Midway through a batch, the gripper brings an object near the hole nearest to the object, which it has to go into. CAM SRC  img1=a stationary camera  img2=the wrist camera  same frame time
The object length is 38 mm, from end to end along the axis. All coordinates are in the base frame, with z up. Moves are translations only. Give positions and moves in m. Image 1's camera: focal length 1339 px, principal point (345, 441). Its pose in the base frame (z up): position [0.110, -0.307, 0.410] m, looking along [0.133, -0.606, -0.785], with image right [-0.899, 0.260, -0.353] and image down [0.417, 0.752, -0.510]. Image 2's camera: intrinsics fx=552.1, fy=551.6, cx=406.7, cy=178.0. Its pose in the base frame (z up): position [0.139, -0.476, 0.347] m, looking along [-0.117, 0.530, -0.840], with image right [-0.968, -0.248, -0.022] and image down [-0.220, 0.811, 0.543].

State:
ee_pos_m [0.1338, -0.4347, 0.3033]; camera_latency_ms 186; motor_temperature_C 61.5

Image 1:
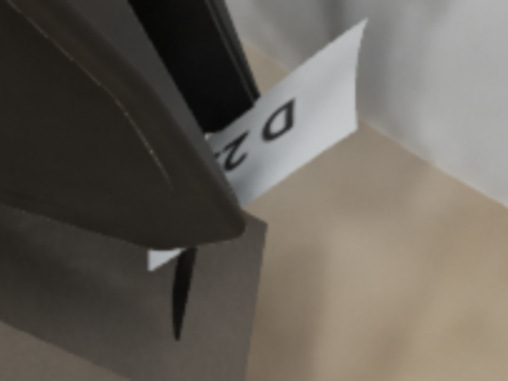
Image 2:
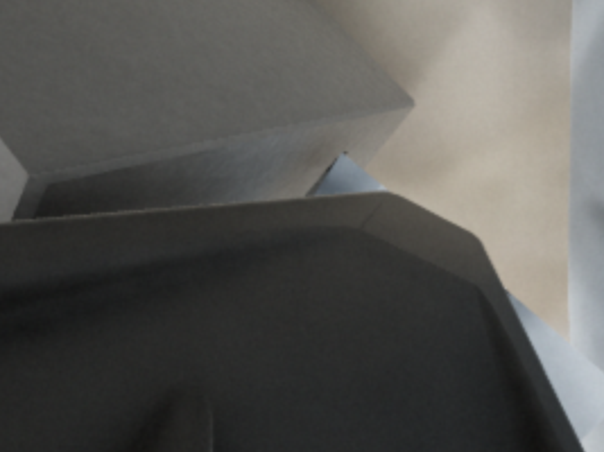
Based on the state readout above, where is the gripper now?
[0.1338, -0.4347, 0.3033]

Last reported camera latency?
186 ms

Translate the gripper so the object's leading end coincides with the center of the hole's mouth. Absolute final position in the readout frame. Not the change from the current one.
[0.1340, -0.4300, 0.2960]

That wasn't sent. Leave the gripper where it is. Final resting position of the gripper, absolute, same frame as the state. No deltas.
[0.1338, -0.4347, 0.3033]
